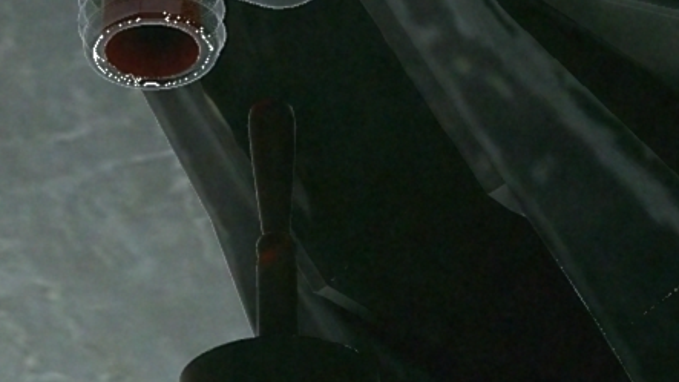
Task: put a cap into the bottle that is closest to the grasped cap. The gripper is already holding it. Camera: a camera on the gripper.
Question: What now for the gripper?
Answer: Tilt the cap's tail end 2° farther from the camera, pivoting on its leading end. Move the cap 9.8 mm left and 7.7 mm closer to the camera. Then push it straight in.
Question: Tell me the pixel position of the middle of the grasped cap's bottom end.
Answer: [271, 106]
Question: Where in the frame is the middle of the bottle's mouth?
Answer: [151, 52]
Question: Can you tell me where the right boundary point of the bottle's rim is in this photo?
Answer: [198, 52]
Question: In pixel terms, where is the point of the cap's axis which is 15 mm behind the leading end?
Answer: [274, 264]
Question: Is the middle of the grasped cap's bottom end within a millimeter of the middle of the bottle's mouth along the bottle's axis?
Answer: yes
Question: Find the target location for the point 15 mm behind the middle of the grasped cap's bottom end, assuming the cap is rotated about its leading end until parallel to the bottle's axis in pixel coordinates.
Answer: [276, 267]
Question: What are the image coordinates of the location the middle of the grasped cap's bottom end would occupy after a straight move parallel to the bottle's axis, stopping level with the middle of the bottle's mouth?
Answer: [271, 103]
